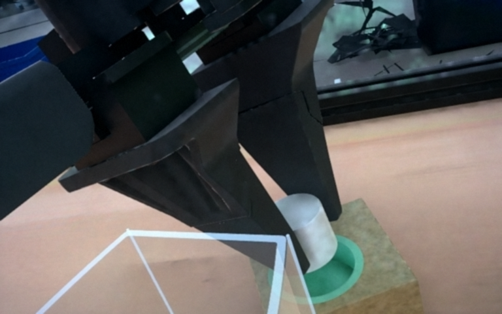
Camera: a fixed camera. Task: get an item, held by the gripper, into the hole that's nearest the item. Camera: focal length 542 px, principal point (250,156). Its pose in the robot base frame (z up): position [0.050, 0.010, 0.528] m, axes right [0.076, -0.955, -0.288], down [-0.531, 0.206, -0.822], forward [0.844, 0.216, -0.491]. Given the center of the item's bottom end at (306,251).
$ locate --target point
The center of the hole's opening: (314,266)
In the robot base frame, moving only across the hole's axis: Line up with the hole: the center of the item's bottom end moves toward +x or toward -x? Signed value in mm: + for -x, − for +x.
4
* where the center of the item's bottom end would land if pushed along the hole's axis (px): (309,259)

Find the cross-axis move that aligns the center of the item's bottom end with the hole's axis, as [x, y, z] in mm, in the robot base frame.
[-4.2, -2.0, 0.0]
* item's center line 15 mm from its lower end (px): (293,219)

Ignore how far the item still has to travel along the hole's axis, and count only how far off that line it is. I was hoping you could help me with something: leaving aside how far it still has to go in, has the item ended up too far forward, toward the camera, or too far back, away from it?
back

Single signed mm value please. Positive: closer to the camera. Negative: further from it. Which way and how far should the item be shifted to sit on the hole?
4
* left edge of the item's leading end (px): (276,262)

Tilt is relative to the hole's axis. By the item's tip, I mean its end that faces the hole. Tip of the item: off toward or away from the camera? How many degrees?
Toward, 3°

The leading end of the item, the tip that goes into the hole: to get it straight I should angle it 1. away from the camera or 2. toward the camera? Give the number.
1
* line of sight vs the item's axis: 52°
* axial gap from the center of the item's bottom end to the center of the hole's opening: 4 mm
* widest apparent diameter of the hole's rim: 81 px
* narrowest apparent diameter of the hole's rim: 56 px

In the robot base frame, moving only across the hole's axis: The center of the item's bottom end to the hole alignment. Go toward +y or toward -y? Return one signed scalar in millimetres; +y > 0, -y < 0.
-2
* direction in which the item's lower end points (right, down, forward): [0.36, 0.82, 0.44]

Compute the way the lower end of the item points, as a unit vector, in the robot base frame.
[-0.04, -0.08, -1.00]

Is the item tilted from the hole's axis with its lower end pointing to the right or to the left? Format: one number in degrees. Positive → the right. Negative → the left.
4

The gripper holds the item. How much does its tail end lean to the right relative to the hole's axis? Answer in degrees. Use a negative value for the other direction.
-4
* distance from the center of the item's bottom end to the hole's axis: 5 mm
